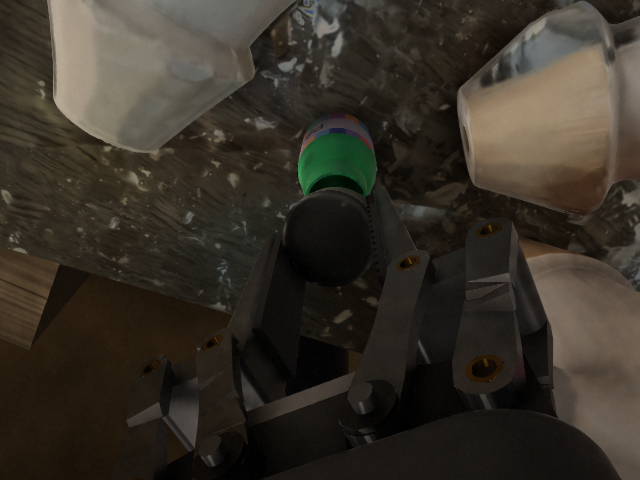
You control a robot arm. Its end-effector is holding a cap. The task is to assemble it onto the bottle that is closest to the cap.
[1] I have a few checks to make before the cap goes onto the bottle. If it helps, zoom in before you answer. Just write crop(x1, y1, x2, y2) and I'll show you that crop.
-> crop(230, 130, 390, 290)
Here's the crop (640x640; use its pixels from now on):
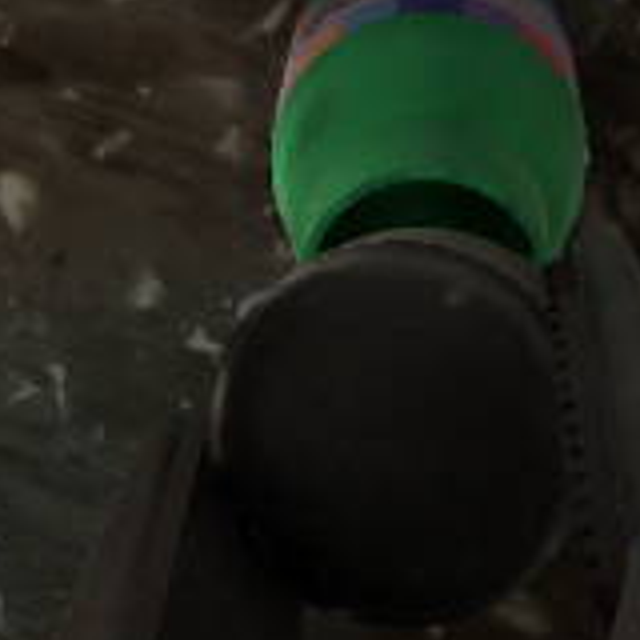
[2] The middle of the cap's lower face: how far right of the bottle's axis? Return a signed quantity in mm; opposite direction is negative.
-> 0
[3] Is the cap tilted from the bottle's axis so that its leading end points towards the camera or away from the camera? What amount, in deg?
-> 19° away
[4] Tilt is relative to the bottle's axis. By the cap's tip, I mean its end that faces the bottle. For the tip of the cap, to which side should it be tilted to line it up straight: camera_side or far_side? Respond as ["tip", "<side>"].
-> ["tip", "camera_side"]
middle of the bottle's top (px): x=425, y=289
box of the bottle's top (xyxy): [298, 169, 551, 402]
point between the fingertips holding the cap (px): x=420, y=426
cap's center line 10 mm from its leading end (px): x=406, y=427
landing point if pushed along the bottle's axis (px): x=426, y=288
